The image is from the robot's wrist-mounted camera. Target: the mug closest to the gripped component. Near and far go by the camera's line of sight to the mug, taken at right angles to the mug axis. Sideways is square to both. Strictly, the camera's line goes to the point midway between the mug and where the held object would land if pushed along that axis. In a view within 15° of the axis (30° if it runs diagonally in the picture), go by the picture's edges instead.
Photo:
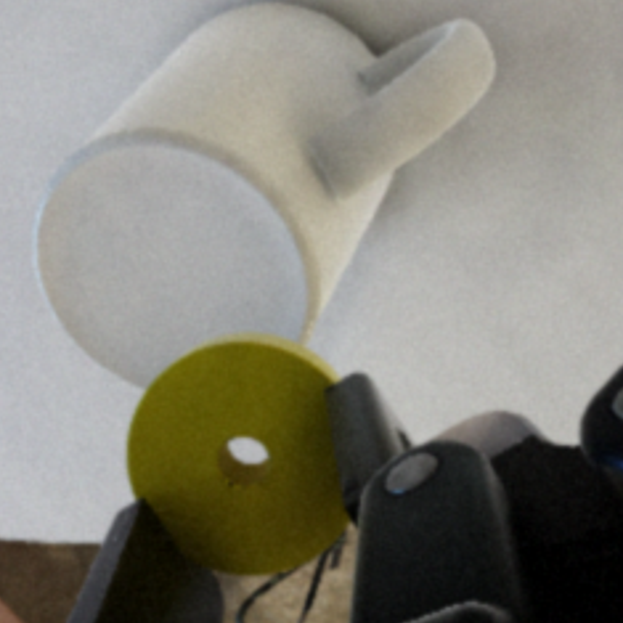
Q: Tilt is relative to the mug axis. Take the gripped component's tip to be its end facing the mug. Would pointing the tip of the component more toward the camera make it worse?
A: No
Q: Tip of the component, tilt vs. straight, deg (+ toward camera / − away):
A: -25°
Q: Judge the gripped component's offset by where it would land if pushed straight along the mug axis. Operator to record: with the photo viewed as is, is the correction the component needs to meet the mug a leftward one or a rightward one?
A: Leftward
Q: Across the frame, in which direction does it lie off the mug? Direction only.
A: right
